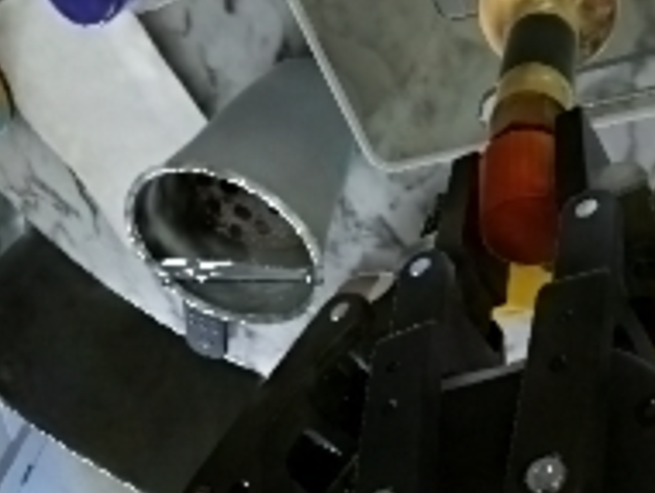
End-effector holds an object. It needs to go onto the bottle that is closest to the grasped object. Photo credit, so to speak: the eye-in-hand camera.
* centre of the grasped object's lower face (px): (527, 167)
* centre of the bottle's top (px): (527, 153)
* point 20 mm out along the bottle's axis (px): (519, 206)
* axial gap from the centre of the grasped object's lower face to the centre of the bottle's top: 2.0 mm
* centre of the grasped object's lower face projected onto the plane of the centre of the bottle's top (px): (528, 162)
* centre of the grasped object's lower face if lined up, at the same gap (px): (526, 157)
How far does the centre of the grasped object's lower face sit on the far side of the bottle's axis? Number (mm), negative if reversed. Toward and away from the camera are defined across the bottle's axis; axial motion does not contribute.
2.8
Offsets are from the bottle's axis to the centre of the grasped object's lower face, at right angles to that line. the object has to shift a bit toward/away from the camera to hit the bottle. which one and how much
toward, 2.8 mm
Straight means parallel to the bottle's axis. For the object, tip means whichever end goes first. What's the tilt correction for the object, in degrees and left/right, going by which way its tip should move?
4° right
